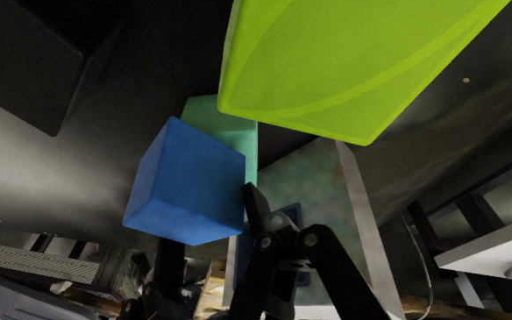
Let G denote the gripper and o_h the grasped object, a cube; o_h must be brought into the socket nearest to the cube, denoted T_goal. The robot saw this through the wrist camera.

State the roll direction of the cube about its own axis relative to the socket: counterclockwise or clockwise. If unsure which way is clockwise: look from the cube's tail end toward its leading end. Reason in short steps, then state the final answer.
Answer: Across its leading end, its midline runs from (214, 241) to (222, 172)
Matched to the socket, that would run from (217, 240) to (219, 173)
So it's rolled about 6° clockwise
Final answer: Clockwise
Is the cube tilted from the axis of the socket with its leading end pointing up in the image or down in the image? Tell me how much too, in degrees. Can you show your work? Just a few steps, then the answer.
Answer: Leading end at (218, 204)
50 mm back along its center line: (154, 179)
If it were straight, that would be at (160, 168)
The difference has a component of 12.4 px down in the image
At about 1.58 px/mm, that's 12.4 / 1.58 = 7.8 mm
Its tail end leans asin(7.8 / 50) = 9° that way, so its leading end points up in the image
Final answer: Up, 9°
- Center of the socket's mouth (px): (265, 248)
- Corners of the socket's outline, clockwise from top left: (239, 226), (297, 205), (304, 281), (234, 287)
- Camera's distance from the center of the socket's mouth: 19.7 cm
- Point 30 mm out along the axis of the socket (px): (240, 233)
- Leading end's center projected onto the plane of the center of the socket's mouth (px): (271, 236)
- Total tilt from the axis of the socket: 9°
